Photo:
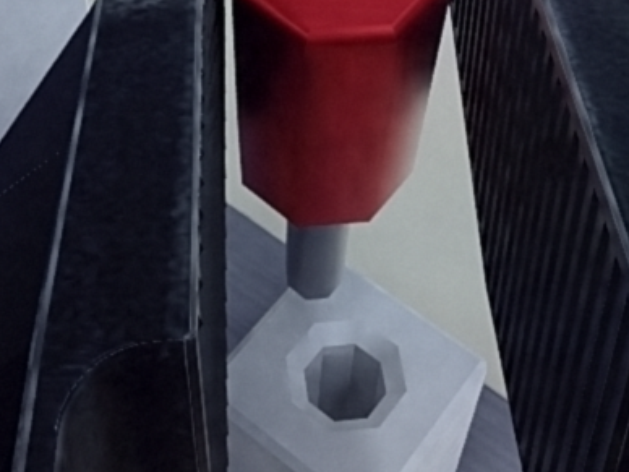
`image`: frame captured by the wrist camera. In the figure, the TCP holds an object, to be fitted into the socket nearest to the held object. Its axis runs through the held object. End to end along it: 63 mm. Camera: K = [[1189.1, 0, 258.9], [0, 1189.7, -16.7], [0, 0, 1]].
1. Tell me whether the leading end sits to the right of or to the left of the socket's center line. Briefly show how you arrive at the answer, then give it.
Leading end at [312, 289], socket at [345, 373]
Gap along the axis ≈ 7.8 mm
Pushed straight in, it lands at [310, 323]
Its miss has a component of 40.1 px to the left
Scale that way ≈ 8.74 px/mm
Offset = 40.1 / 8.74 = 4.6 mm
Answer: Left
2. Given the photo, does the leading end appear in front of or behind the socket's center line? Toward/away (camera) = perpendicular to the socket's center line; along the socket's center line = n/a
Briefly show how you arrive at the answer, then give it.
Leading end at [312, 289], socket at [345, 373]
Gap along the axis ≈ 7.8 mm
Pushed straight in, it lands at [310, 323]
Its miss has a component of 45.6 px away from the viewer
Scale that way ≈ 8.1 px/mm
Offset = 45.6 / 8.1 = 5.6 mm
Answer: Behind
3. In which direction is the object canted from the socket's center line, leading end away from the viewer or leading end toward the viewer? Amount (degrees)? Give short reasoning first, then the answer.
If it were straight, the object would be seen about 29° from end-on
It's seen about 21° from end-on
Its top leans 29 - 21 = 8° toward the viewer, so its leading end points away from the viewer
Answer: Away, 8°
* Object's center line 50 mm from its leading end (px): [331, 49]
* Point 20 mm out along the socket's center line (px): [356, 283]
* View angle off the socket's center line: 26°
